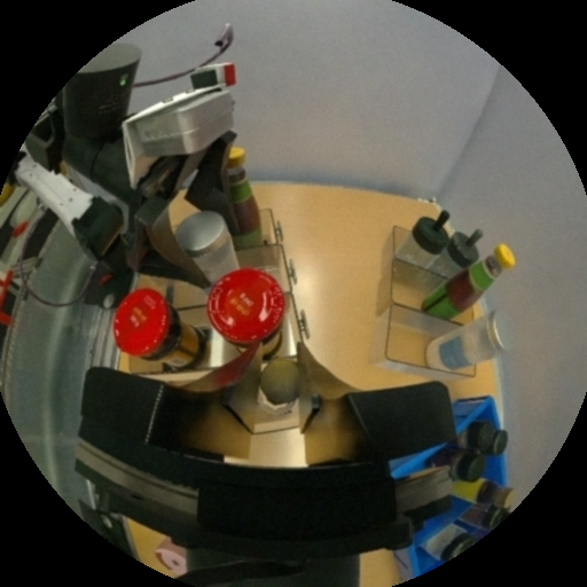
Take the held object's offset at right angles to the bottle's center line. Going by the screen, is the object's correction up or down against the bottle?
The correction is down on the screen.
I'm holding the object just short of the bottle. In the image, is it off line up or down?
up
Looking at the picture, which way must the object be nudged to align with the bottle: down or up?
Down
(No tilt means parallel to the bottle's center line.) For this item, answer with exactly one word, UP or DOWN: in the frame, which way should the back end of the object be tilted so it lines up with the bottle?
UP
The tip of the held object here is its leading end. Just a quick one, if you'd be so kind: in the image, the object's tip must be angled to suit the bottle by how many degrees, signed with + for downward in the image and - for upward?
+14°
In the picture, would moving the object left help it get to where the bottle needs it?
Yes
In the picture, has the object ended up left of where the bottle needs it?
No
